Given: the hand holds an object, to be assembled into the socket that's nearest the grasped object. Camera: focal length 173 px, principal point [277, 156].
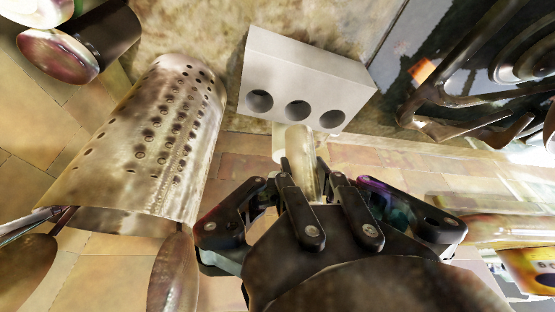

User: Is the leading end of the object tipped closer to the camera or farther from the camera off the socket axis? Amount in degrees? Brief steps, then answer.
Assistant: If it were straight, the object would be seen about 48° from end-on
It's seen about 52° from end-on
Its rear end leans 52 - 48 = 4° farther from the camera, so its leading end points closer to the camera
Final answer: 4° closer
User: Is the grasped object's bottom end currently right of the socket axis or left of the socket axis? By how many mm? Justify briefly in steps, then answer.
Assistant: Leading end at [298, 132], socket at [297, 111]
Gap along the axis ≈ 31.7 mm
Pushed straight in, it lands at [296, 113]
Its miss has a component of 1.5 px left
Scale that way ≈ 0.86 px/mm
Offset = 1.5 / 0.86 = 1.7 mm
Final answer: 1.7 mm left
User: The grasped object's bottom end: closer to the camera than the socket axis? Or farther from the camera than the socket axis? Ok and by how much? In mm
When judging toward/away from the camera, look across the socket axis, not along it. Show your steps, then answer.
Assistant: Leading end at [298, 132], socket at [297, 111]
Gap along the axis ≈ 31.7 mm
Pushed straight in, it lands at [296, 113]
Its miss has a component of 1.4 px farther from the camera
Scale that way ≈ 0.66 px/mm
Offset = 1.4 / 0.66 = 2.1 mm
Final answer: 2.1 mm farther
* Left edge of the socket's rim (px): [284, 113]
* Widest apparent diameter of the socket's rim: 28 px
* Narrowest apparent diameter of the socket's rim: 21 px
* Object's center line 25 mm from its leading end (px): [300, 152]
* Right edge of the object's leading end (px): [312, 131]
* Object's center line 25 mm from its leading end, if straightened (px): [300, 151]
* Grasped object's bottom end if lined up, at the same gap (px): [299, 131]
